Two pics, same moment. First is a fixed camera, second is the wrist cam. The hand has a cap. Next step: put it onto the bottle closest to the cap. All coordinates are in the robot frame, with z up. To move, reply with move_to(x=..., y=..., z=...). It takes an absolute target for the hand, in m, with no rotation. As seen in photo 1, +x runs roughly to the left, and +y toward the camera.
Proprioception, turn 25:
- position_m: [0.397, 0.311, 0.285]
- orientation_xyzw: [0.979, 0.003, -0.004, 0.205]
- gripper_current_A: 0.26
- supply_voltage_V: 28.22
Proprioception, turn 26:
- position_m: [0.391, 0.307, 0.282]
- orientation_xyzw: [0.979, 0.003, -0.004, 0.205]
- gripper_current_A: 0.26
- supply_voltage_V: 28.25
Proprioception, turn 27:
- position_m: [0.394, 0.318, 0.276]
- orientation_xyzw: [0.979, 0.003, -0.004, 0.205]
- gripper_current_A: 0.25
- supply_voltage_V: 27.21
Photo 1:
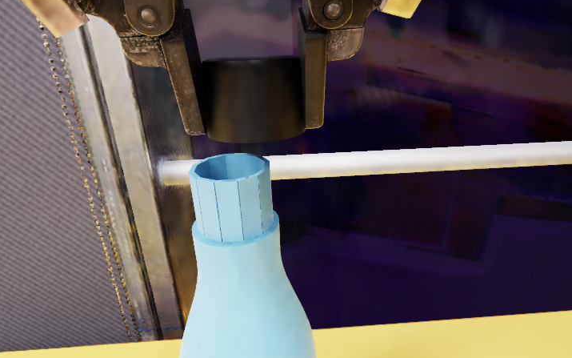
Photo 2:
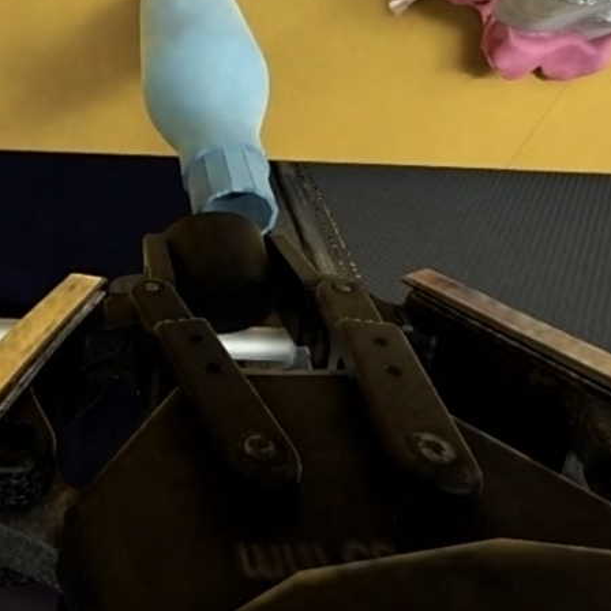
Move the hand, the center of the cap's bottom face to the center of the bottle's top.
move_to(x=0.406, y=0.319, z=0.263)
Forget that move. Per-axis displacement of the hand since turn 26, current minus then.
[0.003, 0.011, -0.006]
